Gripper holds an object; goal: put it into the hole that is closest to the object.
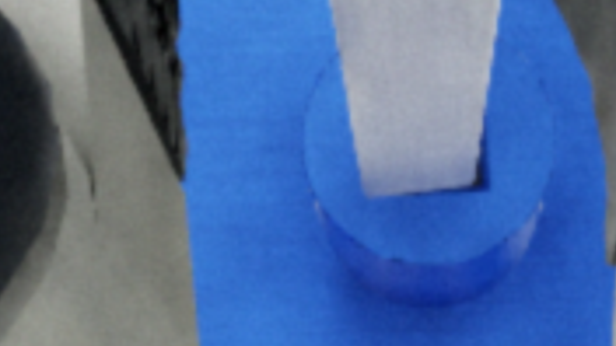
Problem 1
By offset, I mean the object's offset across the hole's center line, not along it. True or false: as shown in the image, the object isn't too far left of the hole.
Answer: False
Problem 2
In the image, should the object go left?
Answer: No
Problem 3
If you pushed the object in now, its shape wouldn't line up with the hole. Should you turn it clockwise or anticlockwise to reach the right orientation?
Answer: Turn it clockwise.
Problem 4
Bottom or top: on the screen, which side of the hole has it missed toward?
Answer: bottom
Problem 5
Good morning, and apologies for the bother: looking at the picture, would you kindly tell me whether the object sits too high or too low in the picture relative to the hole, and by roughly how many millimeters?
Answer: Too low, by 5.0 mm
